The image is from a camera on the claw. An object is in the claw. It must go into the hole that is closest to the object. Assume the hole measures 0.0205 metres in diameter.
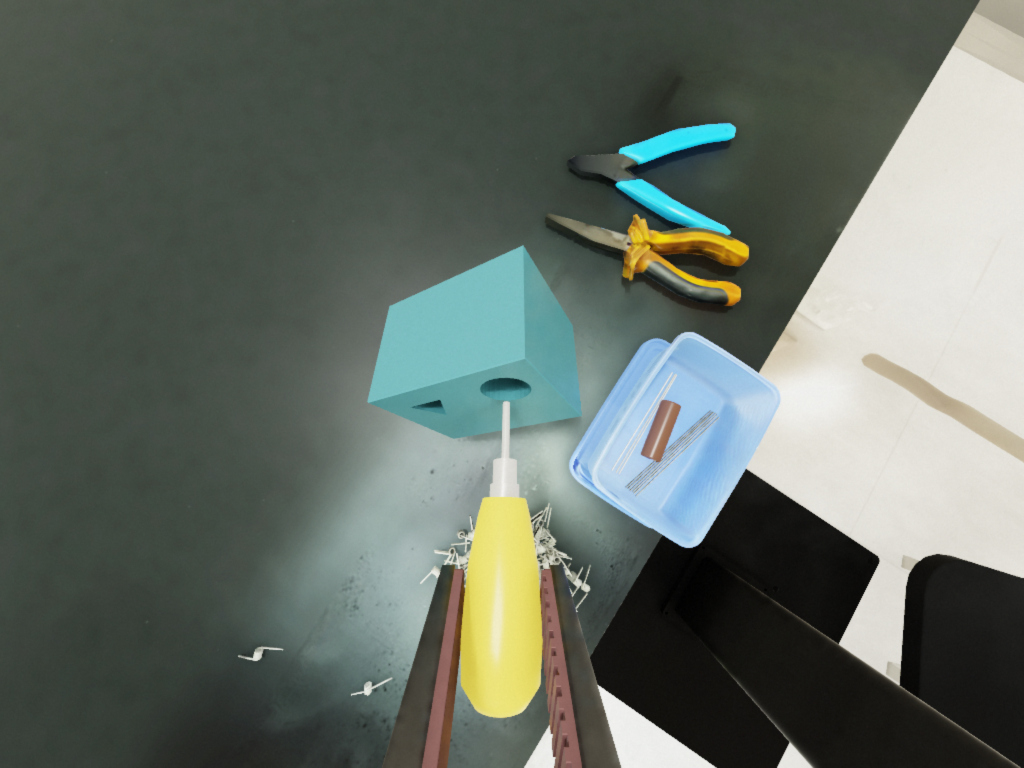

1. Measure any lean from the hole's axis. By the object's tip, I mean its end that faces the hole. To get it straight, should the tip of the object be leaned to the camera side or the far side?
Lean it 2.8° to the far side.
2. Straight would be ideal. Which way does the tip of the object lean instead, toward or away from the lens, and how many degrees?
Toward the lens, 2.8°
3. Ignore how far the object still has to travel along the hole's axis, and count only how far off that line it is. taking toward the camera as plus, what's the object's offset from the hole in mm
-8 mm
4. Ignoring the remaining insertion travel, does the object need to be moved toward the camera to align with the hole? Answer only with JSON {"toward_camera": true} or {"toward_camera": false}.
{"toward_camera": true}
